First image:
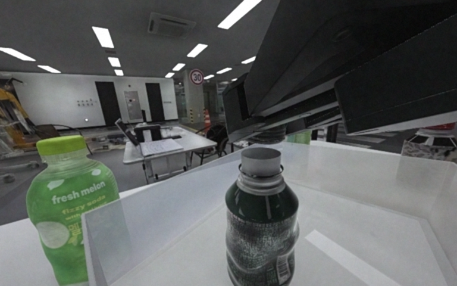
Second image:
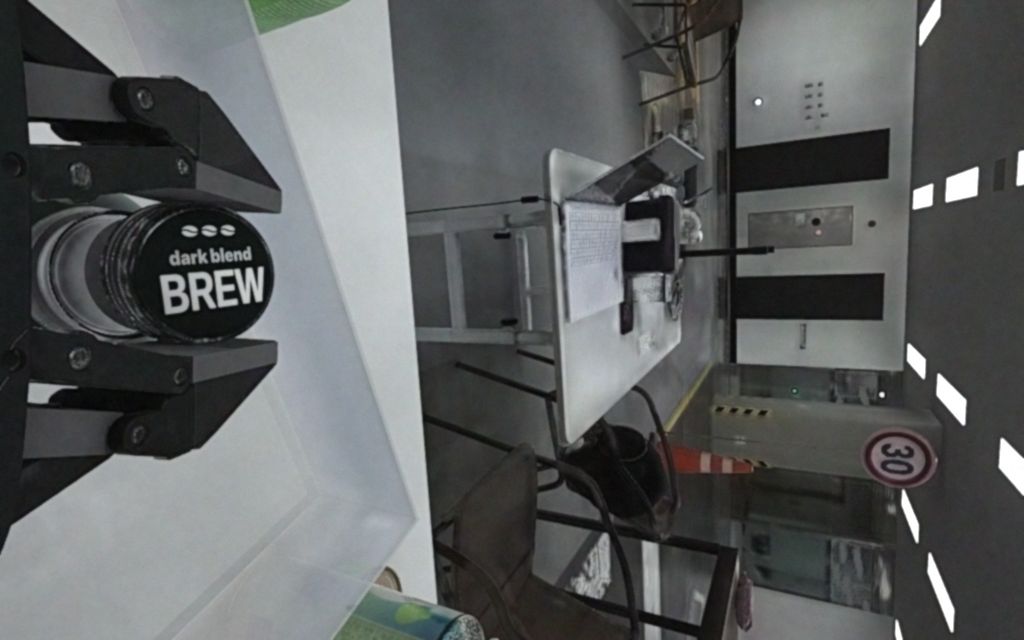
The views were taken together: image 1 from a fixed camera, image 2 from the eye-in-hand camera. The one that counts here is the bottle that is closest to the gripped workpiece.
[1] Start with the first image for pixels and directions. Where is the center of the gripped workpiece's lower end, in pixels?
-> x=260, y=137

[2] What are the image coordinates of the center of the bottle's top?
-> x=260, y=152

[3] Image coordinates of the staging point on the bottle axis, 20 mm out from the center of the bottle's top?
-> x=260, y=129

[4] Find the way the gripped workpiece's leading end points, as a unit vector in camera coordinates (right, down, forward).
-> [-0.05, 0.94, 0.33]

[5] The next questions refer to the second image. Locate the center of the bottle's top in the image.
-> x=151, y=274

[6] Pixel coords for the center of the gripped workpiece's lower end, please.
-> x=179, y=272

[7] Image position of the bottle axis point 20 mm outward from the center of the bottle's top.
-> x=194, y=272

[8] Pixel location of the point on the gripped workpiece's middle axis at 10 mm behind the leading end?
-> x=197, y=273

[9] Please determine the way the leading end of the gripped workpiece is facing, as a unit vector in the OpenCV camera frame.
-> [-0.82, -0.07, 0.56]

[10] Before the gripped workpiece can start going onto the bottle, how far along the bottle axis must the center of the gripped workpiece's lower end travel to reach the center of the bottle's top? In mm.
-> 13.3 mm

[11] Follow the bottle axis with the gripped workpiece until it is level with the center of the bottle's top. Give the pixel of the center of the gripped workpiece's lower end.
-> x=151, y=274

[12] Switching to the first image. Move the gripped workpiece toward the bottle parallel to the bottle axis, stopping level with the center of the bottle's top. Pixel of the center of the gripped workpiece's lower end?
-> x=260, y=152

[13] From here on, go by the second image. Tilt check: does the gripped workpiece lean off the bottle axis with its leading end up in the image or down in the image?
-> Up

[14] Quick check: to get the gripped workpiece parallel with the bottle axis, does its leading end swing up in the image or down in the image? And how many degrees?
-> 2° down

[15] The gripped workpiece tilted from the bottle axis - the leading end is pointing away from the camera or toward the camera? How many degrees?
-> 7° away

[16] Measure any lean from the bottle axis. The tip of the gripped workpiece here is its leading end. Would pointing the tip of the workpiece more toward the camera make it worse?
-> No

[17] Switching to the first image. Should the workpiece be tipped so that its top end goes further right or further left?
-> left

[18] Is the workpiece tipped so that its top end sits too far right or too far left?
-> right
